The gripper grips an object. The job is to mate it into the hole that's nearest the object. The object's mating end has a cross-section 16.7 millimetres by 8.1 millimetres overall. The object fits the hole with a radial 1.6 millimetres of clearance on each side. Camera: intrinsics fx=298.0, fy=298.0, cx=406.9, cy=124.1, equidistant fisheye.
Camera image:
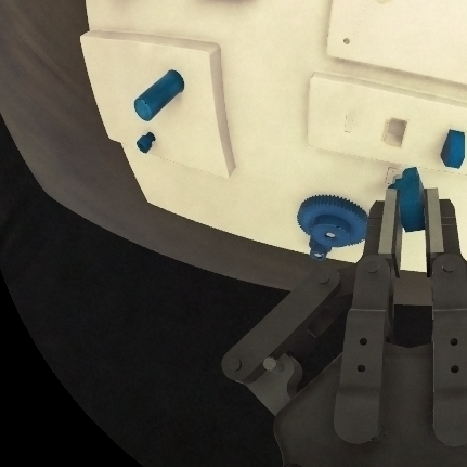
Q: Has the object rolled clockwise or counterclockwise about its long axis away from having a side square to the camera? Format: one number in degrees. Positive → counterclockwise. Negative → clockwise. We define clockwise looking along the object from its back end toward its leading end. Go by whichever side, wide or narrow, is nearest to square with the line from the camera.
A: 15

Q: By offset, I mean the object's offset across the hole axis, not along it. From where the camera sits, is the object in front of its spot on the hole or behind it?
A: behind

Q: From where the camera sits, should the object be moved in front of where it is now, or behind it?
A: in front

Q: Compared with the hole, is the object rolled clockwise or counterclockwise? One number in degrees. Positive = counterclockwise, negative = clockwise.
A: 28

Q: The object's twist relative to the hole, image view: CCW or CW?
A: CCW
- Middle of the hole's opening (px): (394, 132)
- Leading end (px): (412, 179)
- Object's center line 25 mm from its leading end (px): (412, 216)
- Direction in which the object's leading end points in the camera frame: [0.03, -0.55, 0.84]
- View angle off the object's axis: 44 degrees
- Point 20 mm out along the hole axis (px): (393, 154)
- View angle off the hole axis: 36 degrees
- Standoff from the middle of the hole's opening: 3.40 cm
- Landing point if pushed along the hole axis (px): (412, 139)
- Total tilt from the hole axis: 2 degrees
